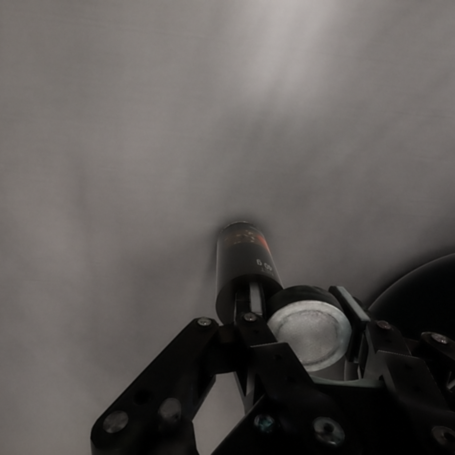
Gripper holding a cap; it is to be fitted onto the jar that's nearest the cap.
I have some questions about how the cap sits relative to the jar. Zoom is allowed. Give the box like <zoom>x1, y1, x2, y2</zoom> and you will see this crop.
<zoom>170, 200, 420, 450</zoom>
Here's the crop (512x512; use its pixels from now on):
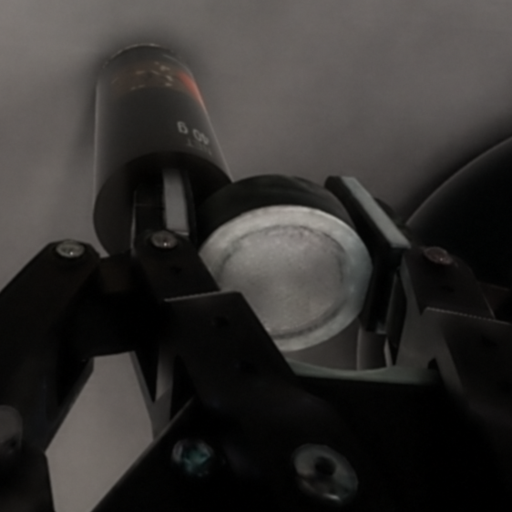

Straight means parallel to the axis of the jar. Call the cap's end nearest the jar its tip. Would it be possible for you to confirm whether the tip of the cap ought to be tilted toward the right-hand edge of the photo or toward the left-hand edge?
It ought to be tilted toward the left-hand edge.

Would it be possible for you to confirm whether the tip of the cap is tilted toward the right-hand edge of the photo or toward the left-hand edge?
It is tilted toward the right-hand edge.
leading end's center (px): (267, 246)
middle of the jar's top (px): (167, 216)
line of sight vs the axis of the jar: 35°
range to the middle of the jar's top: 16.7 cm
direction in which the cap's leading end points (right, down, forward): [0.02, -0.37, 0.93]
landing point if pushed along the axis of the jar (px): (249, 202)
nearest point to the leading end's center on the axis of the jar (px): (174, 261)
